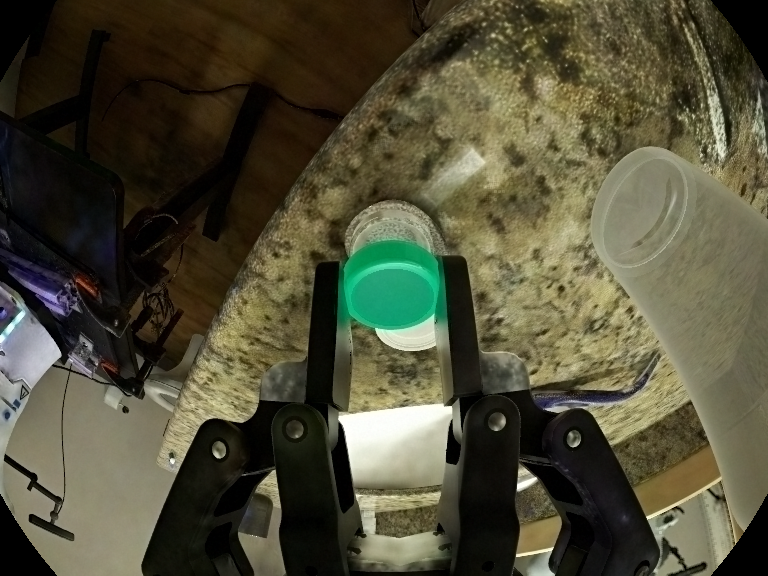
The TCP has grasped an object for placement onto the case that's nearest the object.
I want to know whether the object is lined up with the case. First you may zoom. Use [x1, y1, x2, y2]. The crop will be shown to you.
[320, 170, 480, 330]
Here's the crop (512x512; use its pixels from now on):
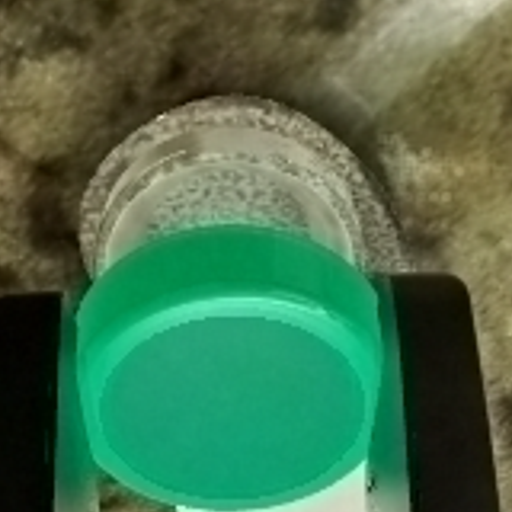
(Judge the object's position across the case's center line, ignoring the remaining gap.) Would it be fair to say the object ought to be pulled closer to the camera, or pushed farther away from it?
pulled
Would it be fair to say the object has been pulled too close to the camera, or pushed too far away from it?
pushed
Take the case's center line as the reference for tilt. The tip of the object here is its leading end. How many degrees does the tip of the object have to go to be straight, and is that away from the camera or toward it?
3.5°, away from the camera
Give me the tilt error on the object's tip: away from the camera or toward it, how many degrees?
Toward the camera, 3.5°
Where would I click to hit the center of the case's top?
[229, 272]
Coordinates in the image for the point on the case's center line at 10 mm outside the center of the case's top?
[230, 333]
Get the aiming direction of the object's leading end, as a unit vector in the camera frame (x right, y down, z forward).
[0.00, -0.70, 0.71]
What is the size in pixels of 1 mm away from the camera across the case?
8.1
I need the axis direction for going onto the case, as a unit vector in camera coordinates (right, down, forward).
[0.02, -0.65, 0.76]
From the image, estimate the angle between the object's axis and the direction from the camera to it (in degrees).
42.9°
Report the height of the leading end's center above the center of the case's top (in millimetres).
7.9 mm
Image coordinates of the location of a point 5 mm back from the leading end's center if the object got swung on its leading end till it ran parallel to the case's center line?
[230, 386]
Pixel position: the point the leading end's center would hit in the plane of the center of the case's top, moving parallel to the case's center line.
[230, 304]
